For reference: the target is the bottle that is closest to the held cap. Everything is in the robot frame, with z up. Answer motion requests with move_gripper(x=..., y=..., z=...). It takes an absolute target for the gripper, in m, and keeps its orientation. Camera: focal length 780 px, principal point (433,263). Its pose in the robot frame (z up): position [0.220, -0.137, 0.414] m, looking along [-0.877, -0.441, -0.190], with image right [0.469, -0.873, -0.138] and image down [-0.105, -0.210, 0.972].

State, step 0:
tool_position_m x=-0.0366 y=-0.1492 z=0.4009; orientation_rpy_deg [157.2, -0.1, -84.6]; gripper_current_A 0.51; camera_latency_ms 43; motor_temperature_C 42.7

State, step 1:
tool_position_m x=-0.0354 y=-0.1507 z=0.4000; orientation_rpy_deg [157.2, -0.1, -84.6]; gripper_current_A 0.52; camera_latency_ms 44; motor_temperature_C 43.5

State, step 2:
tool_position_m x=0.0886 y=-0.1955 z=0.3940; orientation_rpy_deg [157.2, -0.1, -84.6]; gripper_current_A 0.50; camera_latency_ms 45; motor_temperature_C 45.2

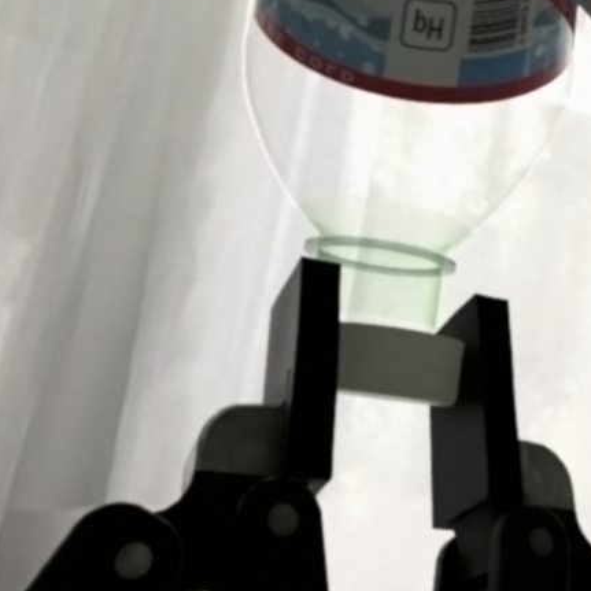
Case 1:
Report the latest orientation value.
[157.2, -0.1, -84.6]
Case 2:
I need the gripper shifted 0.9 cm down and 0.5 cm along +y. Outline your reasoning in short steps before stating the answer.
Now at x=0.0886 y=-0.1955 z=0.3940
Move by x=0.0000 y=0.0050 z=-0.0090
x: 0.0886 + 0.0000 = 0.0886
y: -0.1955 + 0.0050 = -0.1905
z: 0.3940 - 0.0090 = 0.3850
Answer: move_gripper(x=0.0886, y=-0.1905, z=0.3850)
